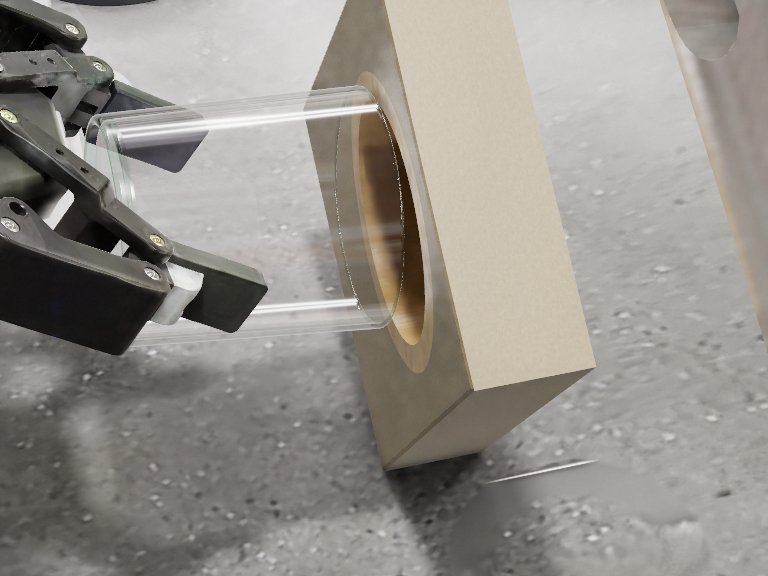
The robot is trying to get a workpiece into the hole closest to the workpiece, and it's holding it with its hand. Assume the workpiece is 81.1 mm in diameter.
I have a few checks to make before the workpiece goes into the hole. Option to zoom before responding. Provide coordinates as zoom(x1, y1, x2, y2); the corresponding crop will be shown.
zoom(80, 0, 550, 470)
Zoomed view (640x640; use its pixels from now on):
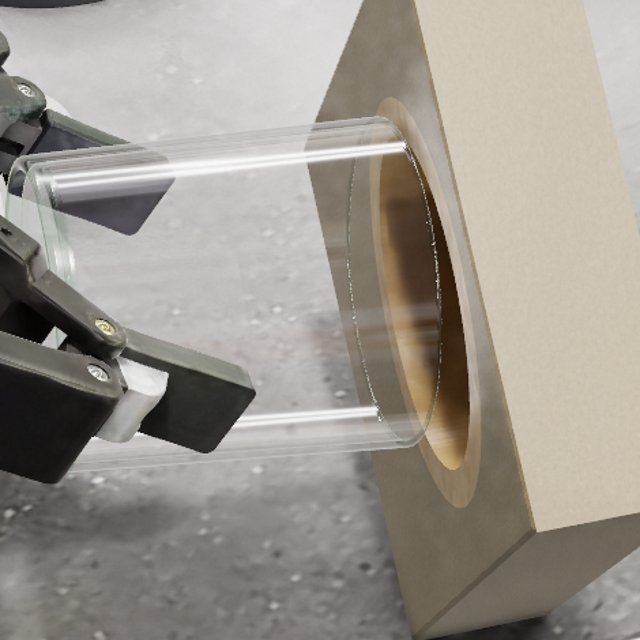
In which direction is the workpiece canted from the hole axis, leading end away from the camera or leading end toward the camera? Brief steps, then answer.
If it were straight, the workpiece would be seen about 79° from end-on
It's seen about 74° from end-on
Its back end leans 79 - 74 = 5° toward the camera, so its leading end points away from the camera
=> Away
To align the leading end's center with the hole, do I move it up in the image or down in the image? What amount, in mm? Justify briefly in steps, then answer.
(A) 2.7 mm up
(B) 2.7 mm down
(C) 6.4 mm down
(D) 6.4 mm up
Leading end at (396, 281), hole at (422, 303)
Gap along the axis ≈ 5.5 mm
Pushed straight in, it lands at (417, 278)
Its miss has a component of 26.3 px up in the image
Scale that way ≈ 4.08 px/mm
Offset = 26.3 / 4.08 = 6.4 mm
=> C
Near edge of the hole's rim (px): (458, 298)
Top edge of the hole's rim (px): (392, 136)
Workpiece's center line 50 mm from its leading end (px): (196, 300)
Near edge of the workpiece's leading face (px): (442, 273)
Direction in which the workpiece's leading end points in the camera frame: [0.96, -0.10, 0.27]
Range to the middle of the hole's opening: 72.4 cm
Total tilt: 6°
